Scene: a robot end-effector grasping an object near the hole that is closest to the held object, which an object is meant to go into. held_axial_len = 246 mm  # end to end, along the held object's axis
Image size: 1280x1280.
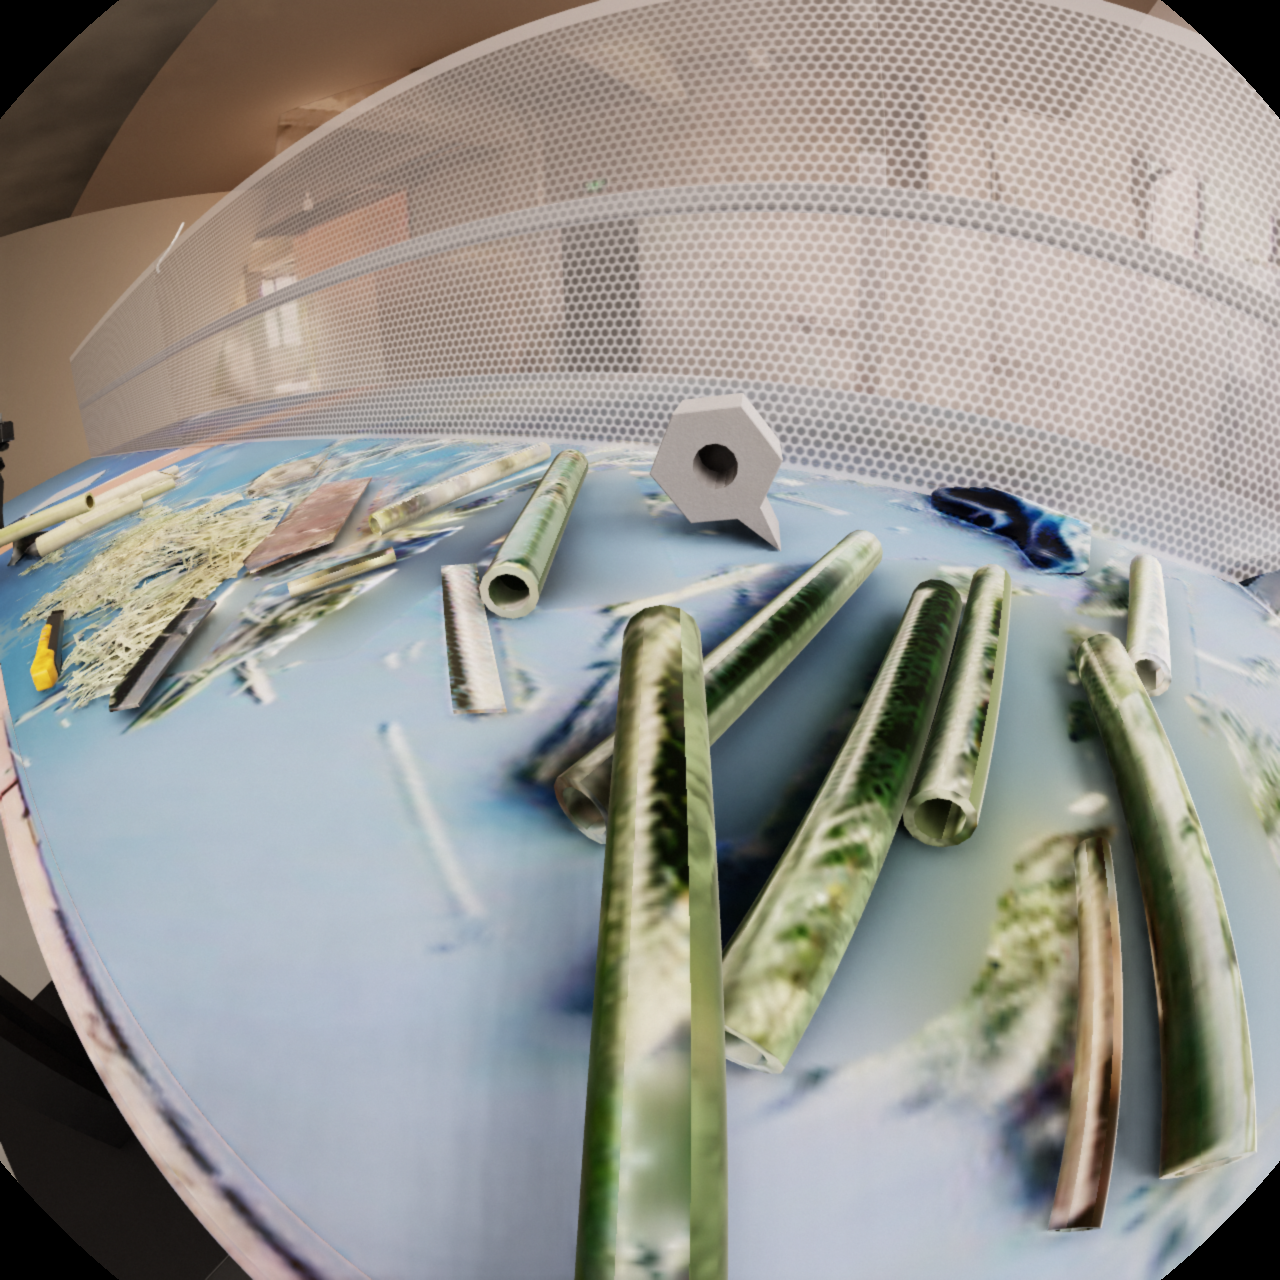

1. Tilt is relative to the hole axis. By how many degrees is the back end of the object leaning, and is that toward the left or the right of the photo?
10°, toward the right.

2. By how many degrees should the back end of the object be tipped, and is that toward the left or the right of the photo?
10°, toward the left.

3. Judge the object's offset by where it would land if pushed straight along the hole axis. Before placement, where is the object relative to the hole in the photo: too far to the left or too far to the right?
It's too far to the left.

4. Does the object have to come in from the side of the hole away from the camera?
Yes

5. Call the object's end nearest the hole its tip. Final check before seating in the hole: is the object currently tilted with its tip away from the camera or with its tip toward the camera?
It is tilted with its tip 3° toward the camera.

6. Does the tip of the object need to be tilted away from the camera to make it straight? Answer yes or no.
yes
